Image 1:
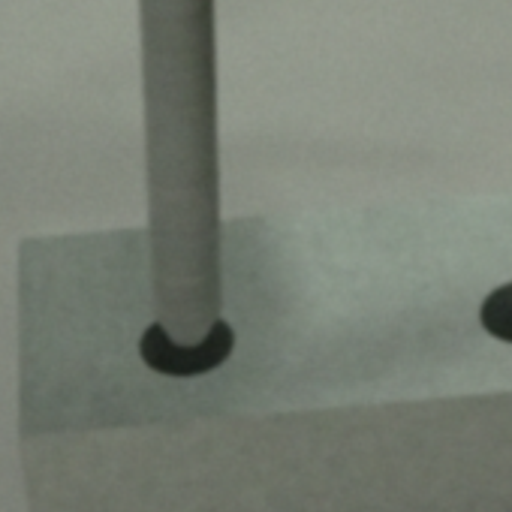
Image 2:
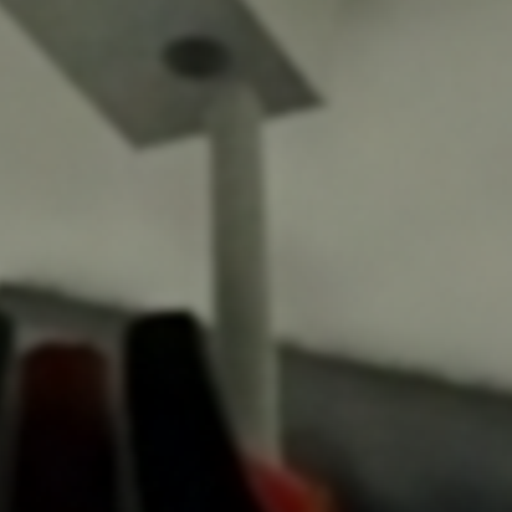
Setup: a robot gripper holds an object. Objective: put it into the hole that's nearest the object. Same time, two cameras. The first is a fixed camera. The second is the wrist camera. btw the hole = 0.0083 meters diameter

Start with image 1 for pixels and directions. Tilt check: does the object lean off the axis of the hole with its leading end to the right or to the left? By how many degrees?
Left, 4 deg
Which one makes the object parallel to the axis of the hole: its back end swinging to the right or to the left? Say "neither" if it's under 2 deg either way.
Left
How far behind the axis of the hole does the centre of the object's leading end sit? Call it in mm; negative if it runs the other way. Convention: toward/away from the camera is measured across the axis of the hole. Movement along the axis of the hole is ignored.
-5.2
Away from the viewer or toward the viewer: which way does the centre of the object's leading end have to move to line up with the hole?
Away
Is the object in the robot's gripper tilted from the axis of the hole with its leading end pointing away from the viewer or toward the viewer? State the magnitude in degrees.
Away, 7 deg
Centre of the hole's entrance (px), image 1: (186, 343)
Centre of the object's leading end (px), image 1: (187, 335)
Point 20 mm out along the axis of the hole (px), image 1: (161, 169)
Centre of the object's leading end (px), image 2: (233, 86)
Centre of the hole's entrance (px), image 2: (196, 58)
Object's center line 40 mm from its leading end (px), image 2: (244, 393)
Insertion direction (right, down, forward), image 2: [0.06, -0.78, 0.62]
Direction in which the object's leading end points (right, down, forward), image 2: [0.00, -0.70, 0.72]
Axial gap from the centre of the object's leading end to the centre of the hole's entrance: 5.6 mm
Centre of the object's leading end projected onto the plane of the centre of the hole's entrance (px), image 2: (236, 44)
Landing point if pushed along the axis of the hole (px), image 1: (194, 383)
